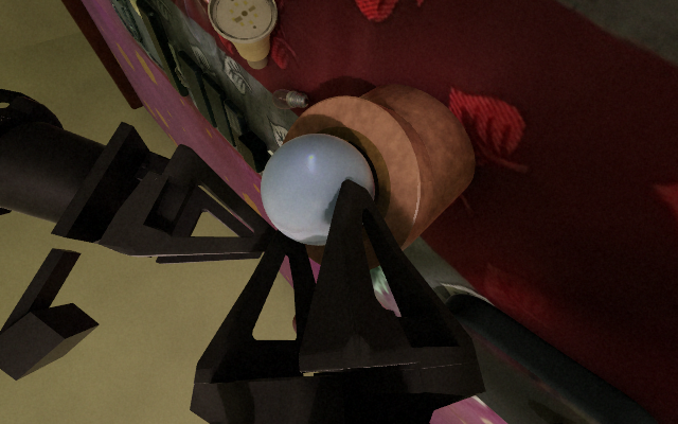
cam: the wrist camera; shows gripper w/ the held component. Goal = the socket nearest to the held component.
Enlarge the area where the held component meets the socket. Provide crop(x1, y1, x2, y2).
crop(230, 80, 450, 300)
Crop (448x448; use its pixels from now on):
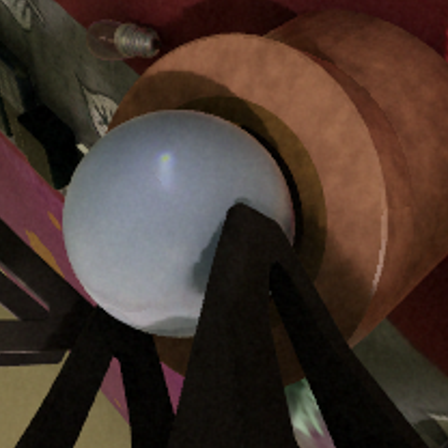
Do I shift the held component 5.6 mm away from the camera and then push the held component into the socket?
Yes. It's already straight, so go ahead.
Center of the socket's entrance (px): [212, 221]
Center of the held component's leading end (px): [207, 220]
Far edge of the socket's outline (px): [138, 229]
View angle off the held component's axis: 37 degrees
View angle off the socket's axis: 36 degrees
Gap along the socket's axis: 10.0 mm
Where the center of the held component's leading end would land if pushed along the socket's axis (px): [226, 218]
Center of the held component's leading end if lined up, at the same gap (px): [191, 223]
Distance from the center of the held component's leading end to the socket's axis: 5.6 mm
